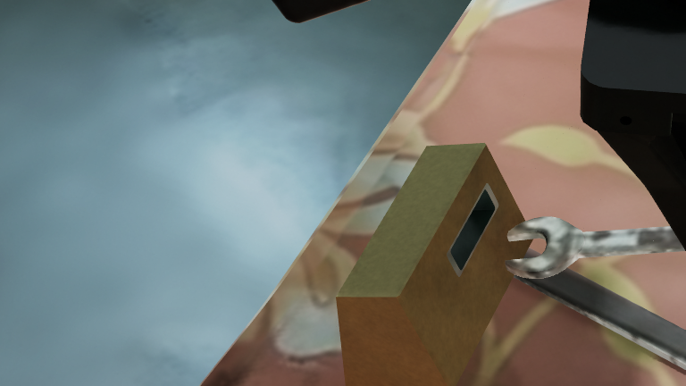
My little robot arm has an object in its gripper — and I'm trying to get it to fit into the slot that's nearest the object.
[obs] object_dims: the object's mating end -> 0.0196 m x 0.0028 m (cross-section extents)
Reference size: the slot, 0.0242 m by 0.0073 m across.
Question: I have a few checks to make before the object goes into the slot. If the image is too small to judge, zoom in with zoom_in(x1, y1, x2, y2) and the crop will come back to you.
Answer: zoom_in(370, 76, 680, 386)
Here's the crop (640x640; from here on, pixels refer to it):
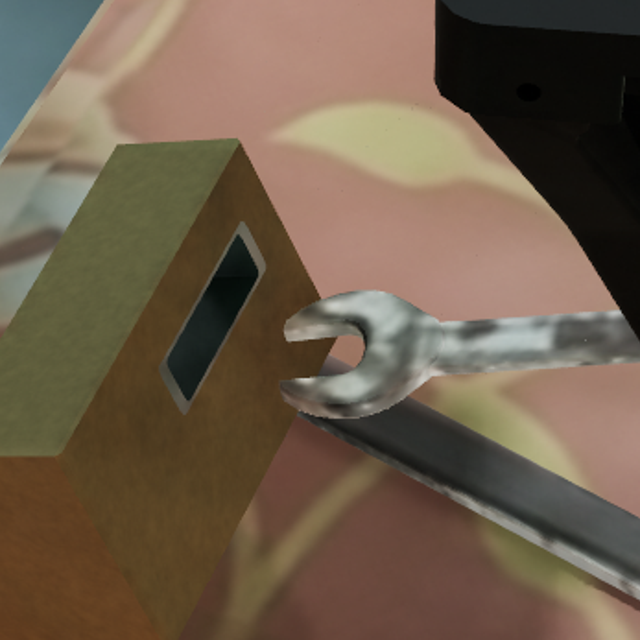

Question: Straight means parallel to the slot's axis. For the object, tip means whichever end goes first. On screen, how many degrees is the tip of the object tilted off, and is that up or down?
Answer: 2°, down

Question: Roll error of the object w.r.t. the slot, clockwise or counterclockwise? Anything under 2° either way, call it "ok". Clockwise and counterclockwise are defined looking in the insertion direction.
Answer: counterclockwise

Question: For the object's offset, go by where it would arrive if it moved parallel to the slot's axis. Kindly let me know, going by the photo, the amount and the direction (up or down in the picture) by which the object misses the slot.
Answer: Down, 5.5 mm

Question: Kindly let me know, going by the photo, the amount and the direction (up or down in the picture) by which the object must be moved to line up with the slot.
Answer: Up, 5.5 mm

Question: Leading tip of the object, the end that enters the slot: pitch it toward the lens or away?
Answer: Away

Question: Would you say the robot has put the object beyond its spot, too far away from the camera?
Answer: Yes

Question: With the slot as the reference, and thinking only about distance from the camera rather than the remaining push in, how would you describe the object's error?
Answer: Further from the camera than the target
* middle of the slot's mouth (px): (213,316)
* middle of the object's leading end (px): (281,358)
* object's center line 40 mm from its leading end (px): (590,340)
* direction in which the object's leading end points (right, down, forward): [-0.94, 0.07, 0.33]
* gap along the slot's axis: 4.2 mm
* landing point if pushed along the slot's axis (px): (253,359)
